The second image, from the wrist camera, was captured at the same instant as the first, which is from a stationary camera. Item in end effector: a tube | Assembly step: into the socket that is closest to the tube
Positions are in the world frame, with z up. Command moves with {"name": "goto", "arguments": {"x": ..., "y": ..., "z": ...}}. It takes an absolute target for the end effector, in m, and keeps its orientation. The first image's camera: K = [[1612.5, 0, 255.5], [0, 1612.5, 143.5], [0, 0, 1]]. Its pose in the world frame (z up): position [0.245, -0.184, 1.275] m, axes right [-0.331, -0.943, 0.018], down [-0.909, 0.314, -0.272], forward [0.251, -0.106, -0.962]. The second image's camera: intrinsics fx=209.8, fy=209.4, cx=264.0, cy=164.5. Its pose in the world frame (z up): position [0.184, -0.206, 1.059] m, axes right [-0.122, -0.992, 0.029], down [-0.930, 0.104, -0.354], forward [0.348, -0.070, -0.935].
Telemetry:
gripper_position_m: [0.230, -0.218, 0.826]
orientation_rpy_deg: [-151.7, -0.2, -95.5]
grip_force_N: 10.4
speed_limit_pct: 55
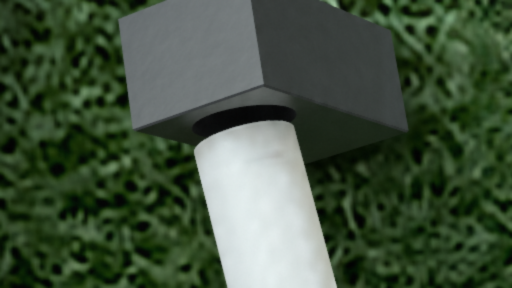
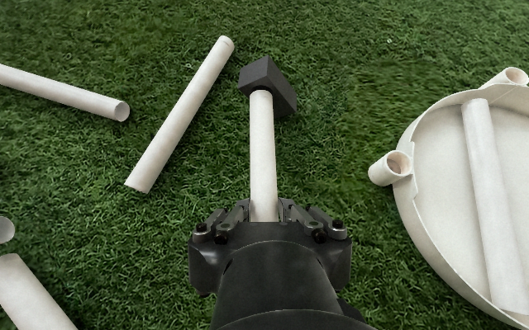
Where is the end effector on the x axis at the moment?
0.230 m
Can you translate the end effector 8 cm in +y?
{"name": "goto", "arguments": {"x": 0.230, "y": -0.138, "z": 0.826}}
